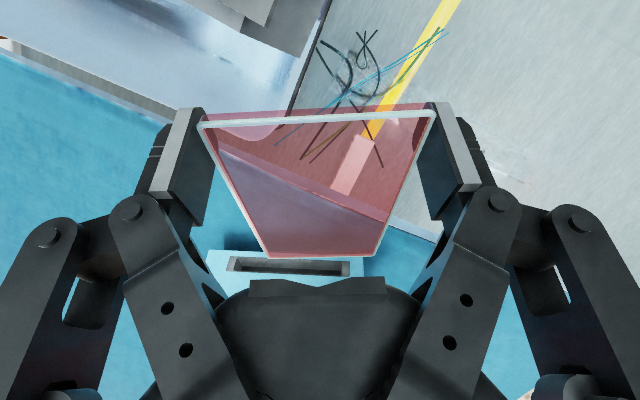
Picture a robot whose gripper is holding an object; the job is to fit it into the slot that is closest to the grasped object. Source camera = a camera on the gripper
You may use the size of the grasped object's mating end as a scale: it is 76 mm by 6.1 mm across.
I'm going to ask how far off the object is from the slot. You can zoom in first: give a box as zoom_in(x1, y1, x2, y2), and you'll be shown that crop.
zoom_in(220, 30, 530, 340)
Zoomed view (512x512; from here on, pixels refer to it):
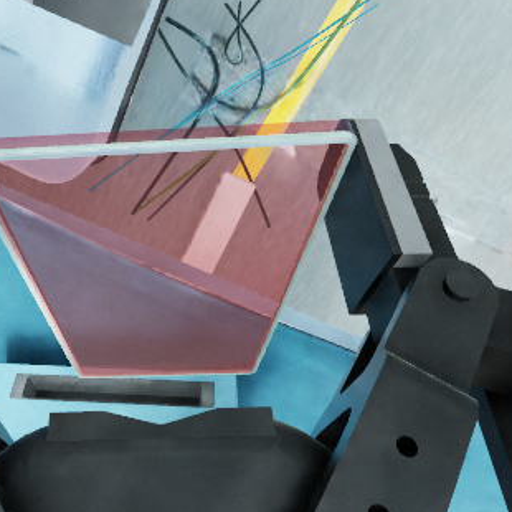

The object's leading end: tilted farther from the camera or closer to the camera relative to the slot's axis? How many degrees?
3° farther

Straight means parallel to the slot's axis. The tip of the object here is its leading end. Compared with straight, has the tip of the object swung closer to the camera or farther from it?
farther

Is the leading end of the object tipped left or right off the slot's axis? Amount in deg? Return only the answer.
1° right

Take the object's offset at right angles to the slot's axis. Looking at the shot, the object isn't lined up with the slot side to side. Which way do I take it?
Left

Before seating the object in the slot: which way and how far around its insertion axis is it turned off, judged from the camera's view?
counterclockwise 4°
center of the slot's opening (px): (112, 390)
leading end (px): (167, 370)
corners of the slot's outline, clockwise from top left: (26, 375), (202, 383), (202, 406), (21, 397)
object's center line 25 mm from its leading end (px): (166, 345)
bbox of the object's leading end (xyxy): [80, 361, 254, 379]
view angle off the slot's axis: 24°
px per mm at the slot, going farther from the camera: 2.1
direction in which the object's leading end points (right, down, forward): [0.02, 0.55, 0.84]
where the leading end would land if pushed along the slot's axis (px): (167, 384)
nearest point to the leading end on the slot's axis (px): (109, 377)
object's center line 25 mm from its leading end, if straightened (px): (167, 342)
